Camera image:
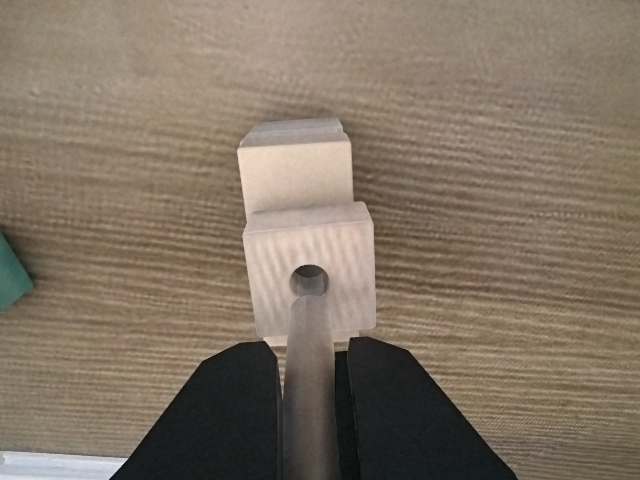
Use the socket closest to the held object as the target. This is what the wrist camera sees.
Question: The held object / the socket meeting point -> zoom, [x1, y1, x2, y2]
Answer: [200, 240, 400, 440]
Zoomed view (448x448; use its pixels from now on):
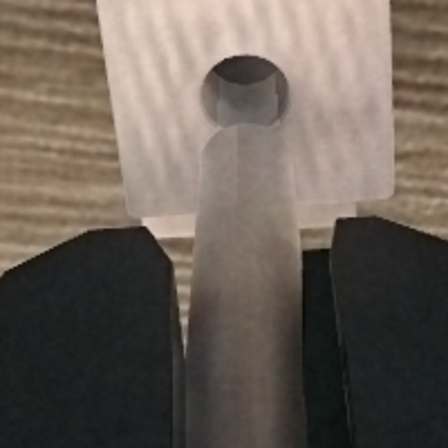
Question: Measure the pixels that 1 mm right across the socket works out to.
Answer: 9.3
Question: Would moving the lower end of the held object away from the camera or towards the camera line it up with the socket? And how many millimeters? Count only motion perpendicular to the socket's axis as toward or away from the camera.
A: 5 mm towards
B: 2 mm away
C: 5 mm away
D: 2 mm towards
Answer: D
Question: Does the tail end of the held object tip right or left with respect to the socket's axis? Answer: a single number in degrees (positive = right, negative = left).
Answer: 0
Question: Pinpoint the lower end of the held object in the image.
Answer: (246, 162)
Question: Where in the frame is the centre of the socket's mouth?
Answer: (245, 97)
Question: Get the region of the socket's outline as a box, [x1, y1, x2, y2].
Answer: [200, 57, 290, 137]
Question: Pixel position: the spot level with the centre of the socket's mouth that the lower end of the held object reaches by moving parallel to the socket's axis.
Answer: (246, 117)
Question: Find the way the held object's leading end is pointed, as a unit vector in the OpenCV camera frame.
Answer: [-0.02, -0.37, 0.93]
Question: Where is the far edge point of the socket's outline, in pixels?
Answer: (245, 137)
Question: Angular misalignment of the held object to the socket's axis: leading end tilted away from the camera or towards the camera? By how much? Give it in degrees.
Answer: 0 degrees
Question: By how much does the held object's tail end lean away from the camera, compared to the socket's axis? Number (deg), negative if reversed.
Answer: 0
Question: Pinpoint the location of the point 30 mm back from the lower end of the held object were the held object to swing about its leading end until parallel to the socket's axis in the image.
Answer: (247, 377)
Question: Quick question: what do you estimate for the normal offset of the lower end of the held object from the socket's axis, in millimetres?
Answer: 2 mm
